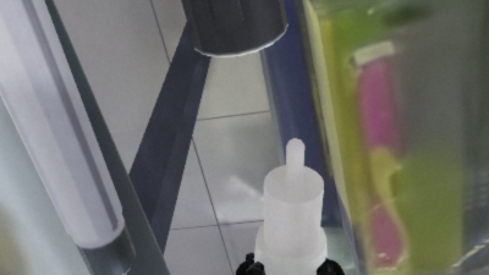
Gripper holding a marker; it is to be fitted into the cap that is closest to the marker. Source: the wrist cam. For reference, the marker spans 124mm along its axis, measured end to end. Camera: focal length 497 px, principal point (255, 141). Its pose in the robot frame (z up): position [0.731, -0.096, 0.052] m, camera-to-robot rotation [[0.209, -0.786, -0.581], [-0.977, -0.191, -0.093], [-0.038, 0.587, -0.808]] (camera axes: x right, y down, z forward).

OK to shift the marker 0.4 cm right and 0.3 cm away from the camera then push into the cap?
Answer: No. That move goes the wrong way. Swing the marker's tail end 10° right, pivoting on its leading end. Move the marker 0.4 cm left and 0.3 cm away from the camera. Then slide it straight in.

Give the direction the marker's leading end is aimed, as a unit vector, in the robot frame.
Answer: [0.98, 0.22, -0.01]

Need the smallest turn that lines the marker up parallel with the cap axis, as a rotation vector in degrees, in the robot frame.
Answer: [0, -1, 10]

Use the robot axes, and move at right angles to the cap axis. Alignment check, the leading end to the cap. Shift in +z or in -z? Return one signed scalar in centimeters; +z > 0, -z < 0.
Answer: -0.3
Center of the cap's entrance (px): (240, 36)
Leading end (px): (295, 139)
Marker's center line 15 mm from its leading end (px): (291, 231)
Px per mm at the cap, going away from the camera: 3.7
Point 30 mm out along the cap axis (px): (284, 229)
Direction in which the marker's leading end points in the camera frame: [-0.01, -0.81, -0.58]

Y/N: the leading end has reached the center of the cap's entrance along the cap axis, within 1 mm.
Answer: No
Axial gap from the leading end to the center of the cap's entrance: 1.3 cm
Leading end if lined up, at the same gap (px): (262, 130)
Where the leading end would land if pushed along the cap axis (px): (278, 41)
